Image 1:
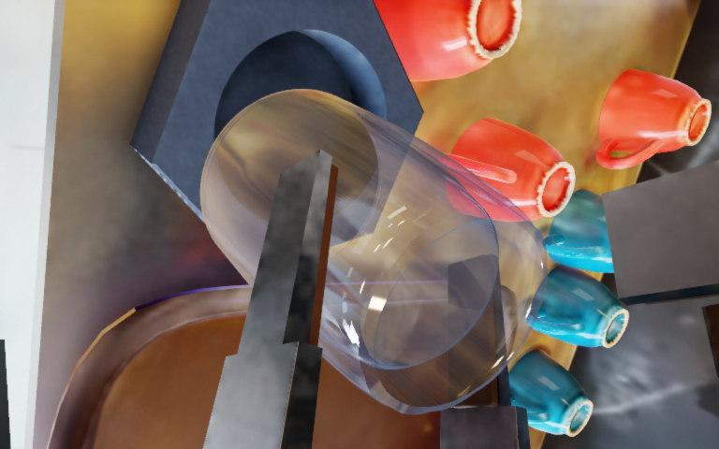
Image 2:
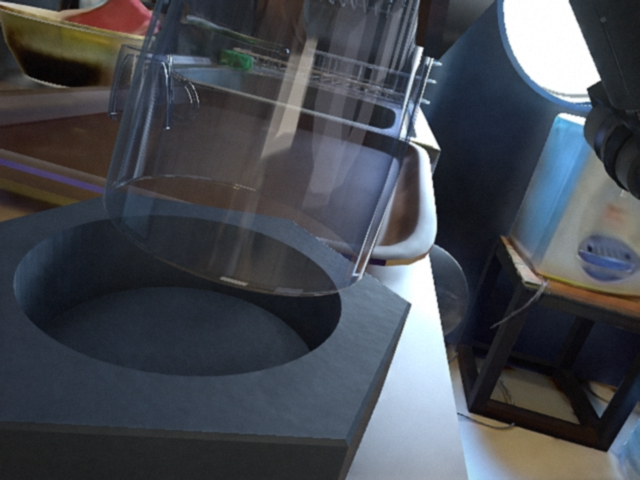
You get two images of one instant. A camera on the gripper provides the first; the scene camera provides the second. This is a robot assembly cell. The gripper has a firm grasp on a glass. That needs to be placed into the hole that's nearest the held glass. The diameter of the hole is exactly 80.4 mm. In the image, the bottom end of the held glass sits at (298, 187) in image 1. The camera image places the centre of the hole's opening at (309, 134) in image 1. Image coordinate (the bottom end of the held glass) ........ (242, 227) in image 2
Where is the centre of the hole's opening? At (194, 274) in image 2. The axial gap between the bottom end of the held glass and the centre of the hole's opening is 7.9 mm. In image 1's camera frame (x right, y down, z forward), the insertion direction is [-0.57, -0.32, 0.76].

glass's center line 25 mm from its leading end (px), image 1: (324, 207)
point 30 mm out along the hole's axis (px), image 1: (350, 148)
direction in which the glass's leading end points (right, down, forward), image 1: [-0.48, -0.36, 0.80]
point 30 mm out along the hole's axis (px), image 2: (210, 166)
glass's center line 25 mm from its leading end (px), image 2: (266, 148)
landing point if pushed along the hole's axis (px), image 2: (238, 251)
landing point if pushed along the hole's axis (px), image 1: (289, 182)
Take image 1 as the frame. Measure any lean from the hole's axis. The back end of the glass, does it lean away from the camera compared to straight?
No
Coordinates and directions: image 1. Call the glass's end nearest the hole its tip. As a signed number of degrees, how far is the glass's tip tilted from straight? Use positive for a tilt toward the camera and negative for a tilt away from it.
-5°
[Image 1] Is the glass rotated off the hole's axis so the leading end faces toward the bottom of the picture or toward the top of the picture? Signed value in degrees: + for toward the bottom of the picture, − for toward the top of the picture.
-4
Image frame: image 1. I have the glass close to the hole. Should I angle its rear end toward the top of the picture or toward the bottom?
Top
